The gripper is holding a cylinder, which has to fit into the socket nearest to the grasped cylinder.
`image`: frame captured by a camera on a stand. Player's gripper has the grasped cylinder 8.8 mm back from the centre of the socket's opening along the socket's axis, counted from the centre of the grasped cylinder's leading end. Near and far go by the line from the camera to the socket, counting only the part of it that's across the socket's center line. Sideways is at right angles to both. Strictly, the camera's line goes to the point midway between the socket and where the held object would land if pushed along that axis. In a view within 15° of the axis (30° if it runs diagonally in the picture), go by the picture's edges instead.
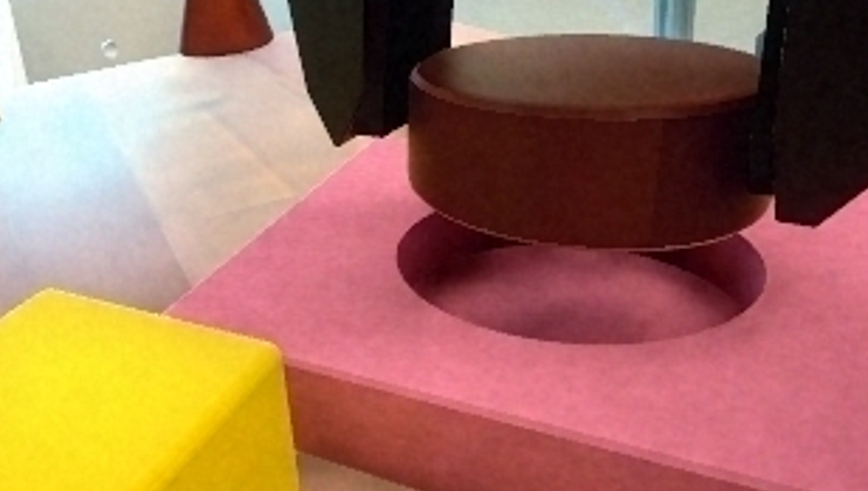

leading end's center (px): (573, 187)
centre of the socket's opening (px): (565, 252)
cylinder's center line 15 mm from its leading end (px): (582, 76)
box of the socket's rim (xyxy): [396, 187, 766, 344]
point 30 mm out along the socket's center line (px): (565, 32)
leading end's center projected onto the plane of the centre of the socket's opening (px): (573, 247)
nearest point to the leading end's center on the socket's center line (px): (565, 192)
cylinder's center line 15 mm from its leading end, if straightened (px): (574, 77)
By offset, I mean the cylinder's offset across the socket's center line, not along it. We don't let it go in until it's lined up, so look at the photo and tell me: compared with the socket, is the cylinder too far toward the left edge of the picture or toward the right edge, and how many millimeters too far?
Toward the right edge, 1.0 mm
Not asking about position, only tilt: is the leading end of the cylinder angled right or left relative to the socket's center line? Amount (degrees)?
left, 3.5 deg
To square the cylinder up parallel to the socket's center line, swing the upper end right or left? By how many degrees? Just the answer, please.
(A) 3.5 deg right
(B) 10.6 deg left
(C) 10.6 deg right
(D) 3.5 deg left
D
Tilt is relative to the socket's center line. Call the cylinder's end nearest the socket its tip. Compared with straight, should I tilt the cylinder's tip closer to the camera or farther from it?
Farther from the camera.
